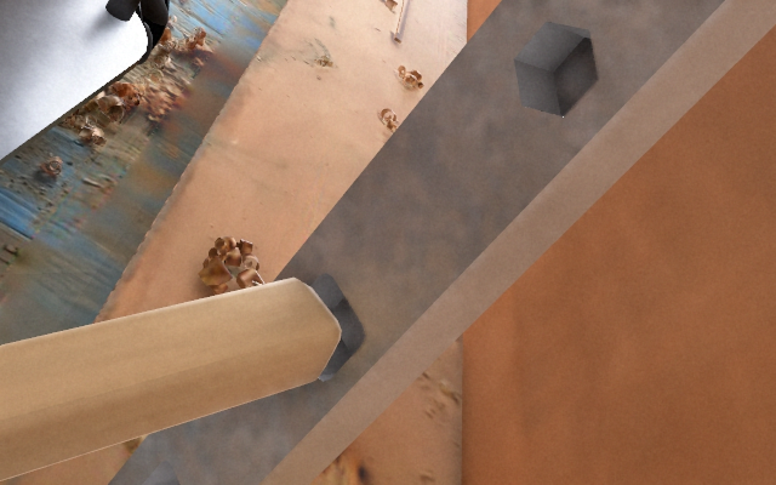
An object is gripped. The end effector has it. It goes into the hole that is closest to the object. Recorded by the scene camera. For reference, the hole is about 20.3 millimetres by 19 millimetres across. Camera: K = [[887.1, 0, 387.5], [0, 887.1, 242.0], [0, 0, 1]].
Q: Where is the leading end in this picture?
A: (313, 326)
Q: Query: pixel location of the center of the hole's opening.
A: (324, 327)
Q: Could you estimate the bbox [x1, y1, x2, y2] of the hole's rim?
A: [283, 266, 369, 387]
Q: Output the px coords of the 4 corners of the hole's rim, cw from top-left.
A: (326, 266), (369, 336), (322, 387), (283, 318)
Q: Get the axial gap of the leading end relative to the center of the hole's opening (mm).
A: 3.7
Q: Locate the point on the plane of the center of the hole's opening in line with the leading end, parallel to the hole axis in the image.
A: (324, 326)
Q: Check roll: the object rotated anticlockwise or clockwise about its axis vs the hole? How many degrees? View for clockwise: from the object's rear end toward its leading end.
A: 6.1° anticlockwise
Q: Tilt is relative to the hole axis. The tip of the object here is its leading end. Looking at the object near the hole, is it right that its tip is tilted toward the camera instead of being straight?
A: Yes
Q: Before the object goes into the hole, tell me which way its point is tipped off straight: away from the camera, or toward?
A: Toward
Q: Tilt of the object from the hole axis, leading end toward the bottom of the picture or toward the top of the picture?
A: Up
